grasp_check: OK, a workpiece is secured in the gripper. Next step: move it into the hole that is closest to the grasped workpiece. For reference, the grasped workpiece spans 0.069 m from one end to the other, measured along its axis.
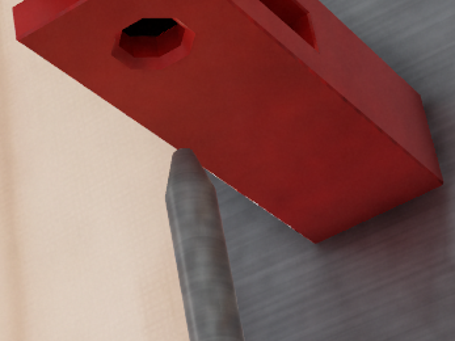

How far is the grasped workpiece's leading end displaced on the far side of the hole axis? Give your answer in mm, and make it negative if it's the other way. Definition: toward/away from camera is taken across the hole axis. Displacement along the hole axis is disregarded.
6.2

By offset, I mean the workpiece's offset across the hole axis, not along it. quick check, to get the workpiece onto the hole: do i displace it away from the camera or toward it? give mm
toward the camera, 6.2 mm

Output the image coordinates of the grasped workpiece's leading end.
(182, 152)

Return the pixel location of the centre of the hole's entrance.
(153, 43)

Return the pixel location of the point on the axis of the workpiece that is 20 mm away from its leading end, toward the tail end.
(209, 300)

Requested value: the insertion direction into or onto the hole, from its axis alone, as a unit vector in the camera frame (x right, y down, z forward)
[-0.17, -0.88, 0.45]

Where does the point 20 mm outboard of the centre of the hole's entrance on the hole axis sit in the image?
(178, 186)

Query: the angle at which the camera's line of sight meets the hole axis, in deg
53°

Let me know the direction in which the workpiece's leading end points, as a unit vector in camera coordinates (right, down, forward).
[-0.17, -0.87, 0.46]

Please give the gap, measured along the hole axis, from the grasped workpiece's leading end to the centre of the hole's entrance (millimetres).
11.6 mm

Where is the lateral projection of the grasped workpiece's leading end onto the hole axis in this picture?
(167, 124)

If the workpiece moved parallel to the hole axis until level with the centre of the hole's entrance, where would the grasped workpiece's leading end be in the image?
(168, 73)
